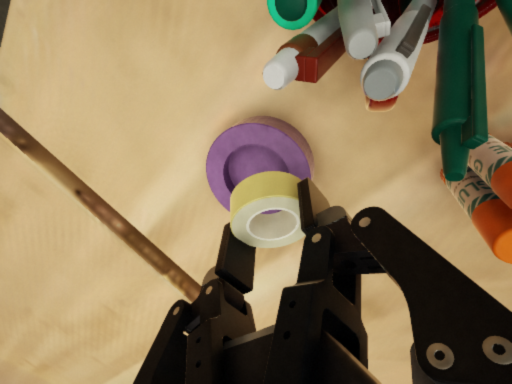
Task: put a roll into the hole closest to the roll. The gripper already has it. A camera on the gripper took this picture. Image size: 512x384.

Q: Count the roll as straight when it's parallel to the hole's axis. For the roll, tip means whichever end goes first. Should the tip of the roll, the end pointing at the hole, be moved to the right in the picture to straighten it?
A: Yes

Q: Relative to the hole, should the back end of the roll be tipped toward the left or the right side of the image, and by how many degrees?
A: Toward the left side, 19.7 degrees

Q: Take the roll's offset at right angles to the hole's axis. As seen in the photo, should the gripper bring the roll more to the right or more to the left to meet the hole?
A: It should bring it more to the left.

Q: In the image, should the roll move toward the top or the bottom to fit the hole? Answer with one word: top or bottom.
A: bottom

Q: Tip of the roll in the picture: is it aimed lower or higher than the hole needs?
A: higher

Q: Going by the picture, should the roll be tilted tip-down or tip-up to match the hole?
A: tip-down

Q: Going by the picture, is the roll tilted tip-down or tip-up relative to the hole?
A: tip-up
